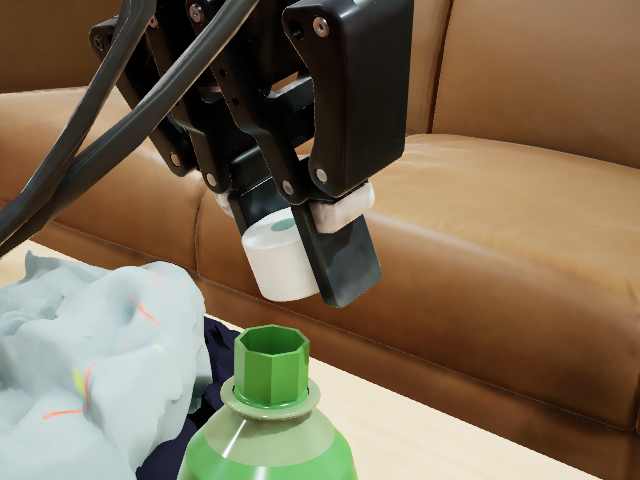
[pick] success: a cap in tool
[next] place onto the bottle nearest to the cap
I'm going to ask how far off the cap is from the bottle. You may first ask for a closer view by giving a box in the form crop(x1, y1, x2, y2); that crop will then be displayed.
crop(190, 150, 420, 380)
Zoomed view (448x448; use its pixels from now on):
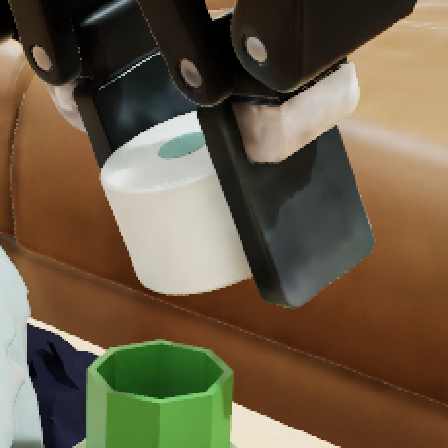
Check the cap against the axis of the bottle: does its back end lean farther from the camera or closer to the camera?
Closer
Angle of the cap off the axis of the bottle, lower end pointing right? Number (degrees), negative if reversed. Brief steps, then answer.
Lower end at (221, 250)
20 mm back along its center line: (184, 148)
If it were straight, that would be at (225, 140)
The difference has a component of 41.1 px left
At about 5.95 px/mm, that's 41.1 / 5.95 = 6.9 mm
Its back end leans asin(6.9 / 20) = 20° that way, so its lower end points right
Answer: 20
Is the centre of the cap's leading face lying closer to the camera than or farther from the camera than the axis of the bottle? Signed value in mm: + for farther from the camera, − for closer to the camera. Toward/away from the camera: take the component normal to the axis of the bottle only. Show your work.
Lower end at (221, 250), bottle at (160, 370)
Gap along the axis ≈ 18.0 mm
Pushed straight on, it lands at (217, 345)
Its miss has a component of 26.5 px farther from the camera
Scale that way ≈ 2.51 px/mm
Offset = 26.5 / 2.51 = 10.6 mm
Answer: 10.6
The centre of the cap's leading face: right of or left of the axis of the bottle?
Right
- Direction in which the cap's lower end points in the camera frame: [0.31, 0.87, 0.38]
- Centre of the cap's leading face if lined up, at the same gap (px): (162, 272)
